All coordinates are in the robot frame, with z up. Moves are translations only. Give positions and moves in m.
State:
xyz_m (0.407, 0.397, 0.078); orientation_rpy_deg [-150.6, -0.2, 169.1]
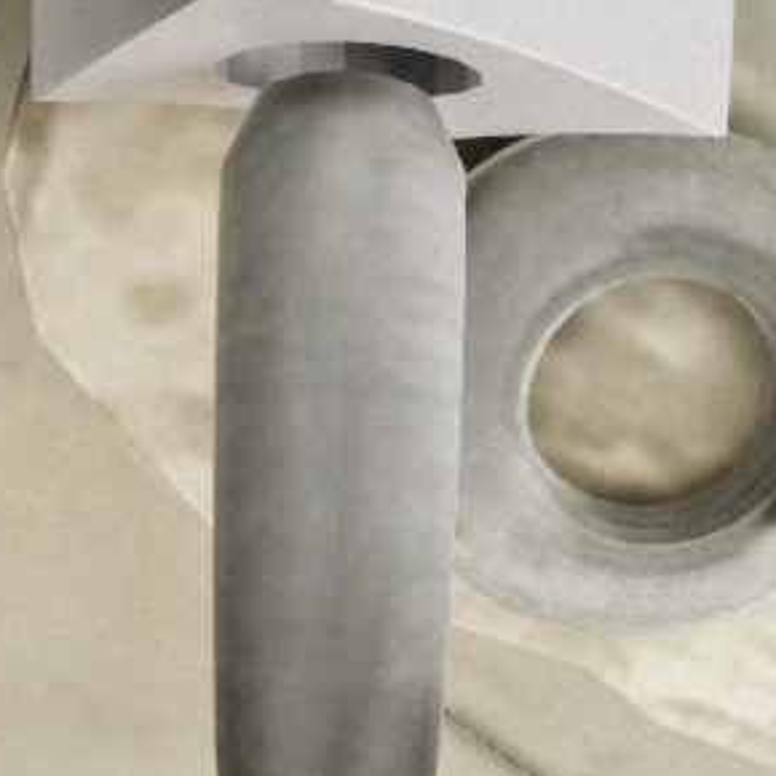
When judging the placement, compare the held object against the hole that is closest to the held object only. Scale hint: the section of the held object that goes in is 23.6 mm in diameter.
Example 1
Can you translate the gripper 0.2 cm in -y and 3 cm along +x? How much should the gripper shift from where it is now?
(0.030, -0.002, 0.000)
